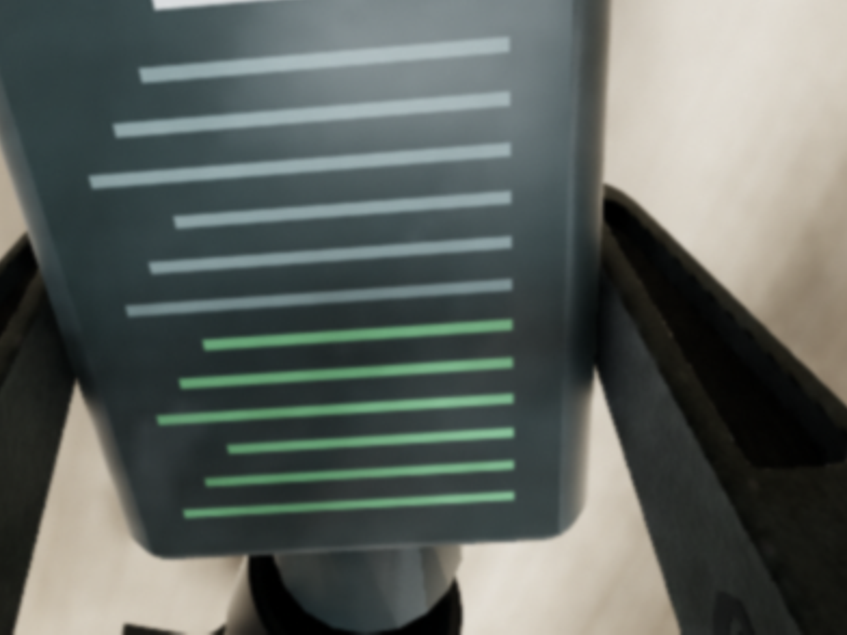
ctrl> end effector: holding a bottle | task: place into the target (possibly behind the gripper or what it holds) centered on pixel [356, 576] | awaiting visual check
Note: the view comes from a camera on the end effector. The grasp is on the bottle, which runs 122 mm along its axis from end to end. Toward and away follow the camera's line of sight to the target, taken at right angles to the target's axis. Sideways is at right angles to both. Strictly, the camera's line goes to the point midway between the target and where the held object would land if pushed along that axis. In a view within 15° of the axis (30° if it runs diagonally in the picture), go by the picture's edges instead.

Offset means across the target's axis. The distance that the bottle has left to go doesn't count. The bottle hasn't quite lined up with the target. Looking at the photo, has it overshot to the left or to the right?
It has overshot to the left.

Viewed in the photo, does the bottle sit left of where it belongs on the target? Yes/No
Yes

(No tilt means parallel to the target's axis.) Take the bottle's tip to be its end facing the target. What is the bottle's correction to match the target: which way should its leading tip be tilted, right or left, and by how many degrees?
Left, 17.7 degrees

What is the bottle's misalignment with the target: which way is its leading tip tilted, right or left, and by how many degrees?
Right, 17.7 degrees

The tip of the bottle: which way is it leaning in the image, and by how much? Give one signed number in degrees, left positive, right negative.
-17.7°

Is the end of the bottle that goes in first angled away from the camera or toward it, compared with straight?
away

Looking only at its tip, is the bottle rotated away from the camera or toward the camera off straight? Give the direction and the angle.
Away from the camera, 14.9°

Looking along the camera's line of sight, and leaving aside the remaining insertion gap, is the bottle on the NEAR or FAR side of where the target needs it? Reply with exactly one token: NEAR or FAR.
FAR

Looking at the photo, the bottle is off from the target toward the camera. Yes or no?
No
